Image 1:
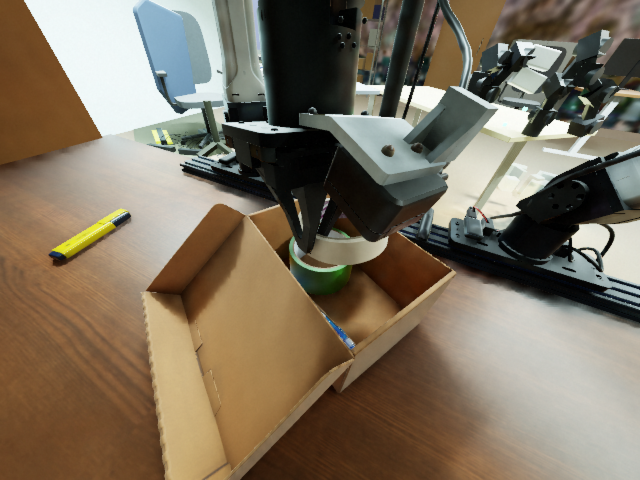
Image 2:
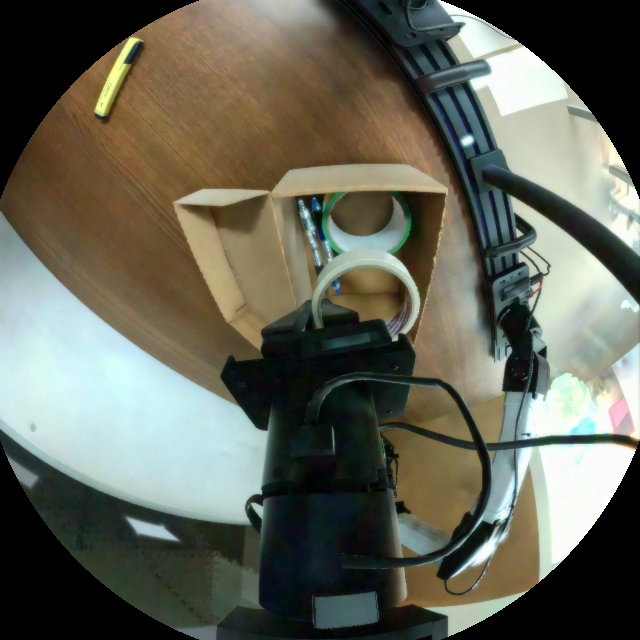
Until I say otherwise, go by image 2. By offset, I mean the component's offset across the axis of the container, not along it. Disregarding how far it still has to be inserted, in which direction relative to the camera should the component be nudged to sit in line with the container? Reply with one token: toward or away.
toward

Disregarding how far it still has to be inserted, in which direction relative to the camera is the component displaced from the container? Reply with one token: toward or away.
away

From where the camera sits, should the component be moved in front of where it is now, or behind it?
in front

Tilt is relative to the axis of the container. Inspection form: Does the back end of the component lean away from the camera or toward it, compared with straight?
The back end leans 10.1° toward the camera.
